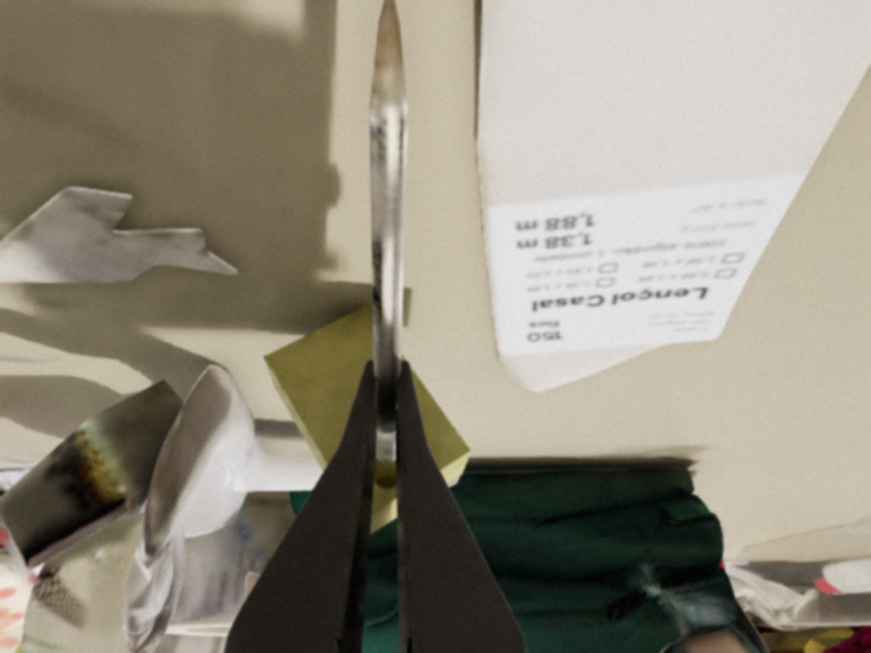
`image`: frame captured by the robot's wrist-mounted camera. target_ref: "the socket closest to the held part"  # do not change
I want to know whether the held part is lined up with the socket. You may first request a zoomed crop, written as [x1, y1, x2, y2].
[320, 380, 460, 520]
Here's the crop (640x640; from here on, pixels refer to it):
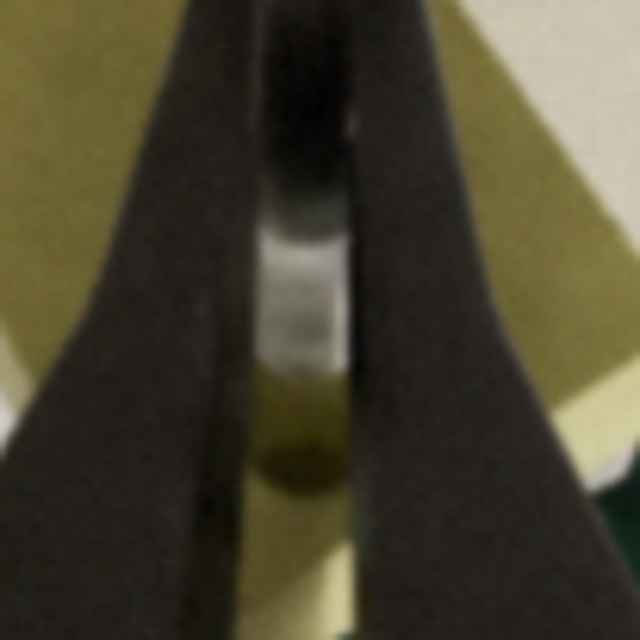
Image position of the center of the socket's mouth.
x=307, y=427
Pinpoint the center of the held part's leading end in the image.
x=306, y=337
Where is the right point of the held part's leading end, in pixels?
x=359, y=337
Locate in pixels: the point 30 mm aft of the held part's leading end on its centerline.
x=307, y=37
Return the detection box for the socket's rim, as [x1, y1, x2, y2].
[239, 360, 376, 495]
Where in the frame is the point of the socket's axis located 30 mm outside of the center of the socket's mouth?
x=313, y=285
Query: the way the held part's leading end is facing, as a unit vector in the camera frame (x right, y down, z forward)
[-0.06, 0.74, 0.67]
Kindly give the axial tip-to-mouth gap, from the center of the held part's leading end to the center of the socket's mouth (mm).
22 mm
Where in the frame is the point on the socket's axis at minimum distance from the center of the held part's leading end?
x=312, y=328
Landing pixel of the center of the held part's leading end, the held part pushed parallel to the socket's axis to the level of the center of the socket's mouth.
x=302, y=435
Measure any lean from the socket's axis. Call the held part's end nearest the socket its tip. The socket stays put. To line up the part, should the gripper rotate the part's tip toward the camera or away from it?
Rotate the tip 17° away from the camera.
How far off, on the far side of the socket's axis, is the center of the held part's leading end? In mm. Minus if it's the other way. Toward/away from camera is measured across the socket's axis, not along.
-1
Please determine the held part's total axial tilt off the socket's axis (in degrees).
17 degrees
